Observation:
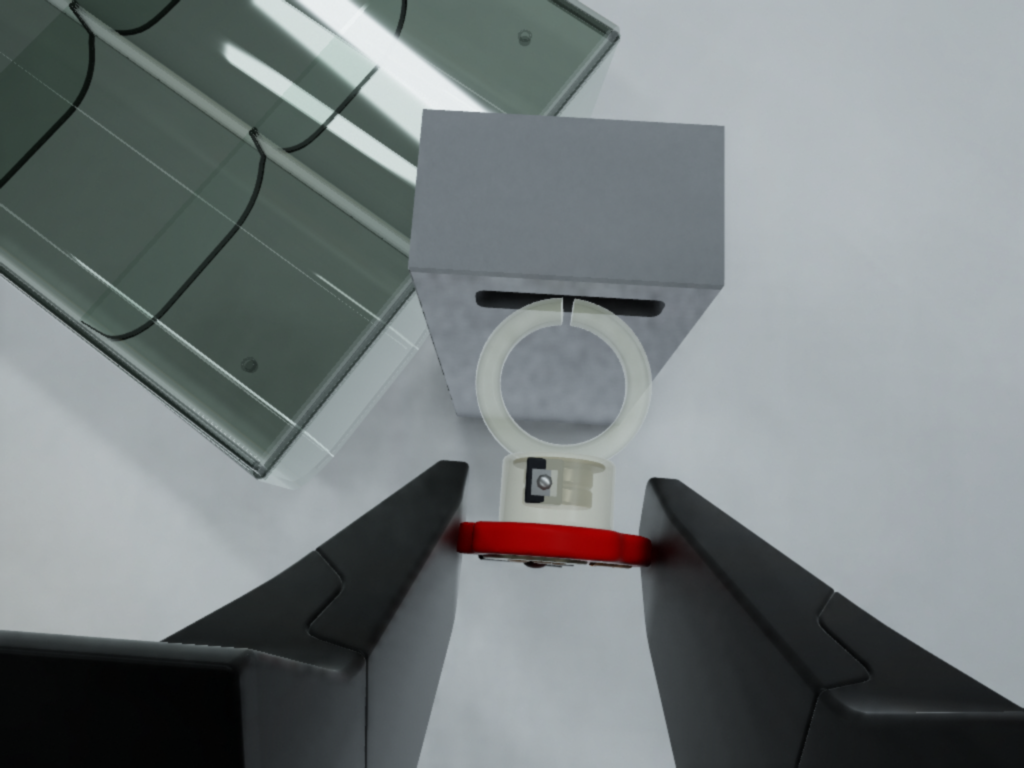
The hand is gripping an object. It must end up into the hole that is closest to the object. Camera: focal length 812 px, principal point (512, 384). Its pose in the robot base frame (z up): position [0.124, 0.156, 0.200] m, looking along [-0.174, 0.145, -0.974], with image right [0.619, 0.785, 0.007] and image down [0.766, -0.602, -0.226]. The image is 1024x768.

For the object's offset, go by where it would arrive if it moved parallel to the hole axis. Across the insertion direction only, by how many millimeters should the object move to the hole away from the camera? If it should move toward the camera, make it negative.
+5.4 mm

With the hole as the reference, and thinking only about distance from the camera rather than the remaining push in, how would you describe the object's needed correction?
Further from the camera

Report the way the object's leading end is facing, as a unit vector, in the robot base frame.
[-0.74, 0.67, 0.00]

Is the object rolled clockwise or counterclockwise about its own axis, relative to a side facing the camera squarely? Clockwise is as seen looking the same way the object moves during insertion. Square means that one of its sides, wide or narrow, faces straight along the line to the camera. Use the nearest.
Clockwise

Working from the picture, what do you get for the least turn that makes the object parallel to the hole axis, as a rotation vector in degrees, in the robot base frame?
[0, 0, 0]

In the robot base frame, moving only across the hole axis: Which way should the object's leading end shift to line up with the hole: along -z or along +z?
-z

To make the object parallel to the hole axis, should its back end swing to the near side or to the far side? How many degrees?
0°

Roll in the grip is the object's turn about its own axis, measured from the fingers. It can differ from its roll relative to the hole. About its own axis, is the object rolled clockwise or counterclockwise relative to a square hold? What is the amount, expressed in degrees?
1° counterclockwise

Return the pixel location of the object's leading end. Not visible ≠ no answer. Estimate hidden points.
(567, 300)

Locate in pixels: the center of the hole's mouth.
(569, 304)

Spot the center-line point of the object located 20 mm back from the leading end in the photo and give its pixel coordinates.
(559, 448)

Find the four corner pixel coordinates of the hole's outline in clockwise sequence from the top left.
(474, 289), (667, 301), (658, 317), (476, 306)

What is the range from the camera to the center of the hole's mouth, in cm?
11.5 cm

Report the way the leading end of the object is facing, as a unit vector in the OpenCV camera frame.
[0.07, -0.97, 0.23]

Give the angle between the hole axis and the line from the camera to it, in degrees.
71

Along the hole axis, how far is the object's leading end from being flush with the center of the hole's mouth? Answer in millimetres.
1.4 mm

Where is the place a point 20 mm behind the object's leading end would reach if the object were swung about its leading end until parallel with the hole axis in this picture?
(560, 449)

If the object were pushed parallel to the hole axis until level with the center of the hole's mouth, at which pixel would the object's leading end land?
(568, 290)

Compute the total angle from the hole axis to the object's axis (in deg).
0
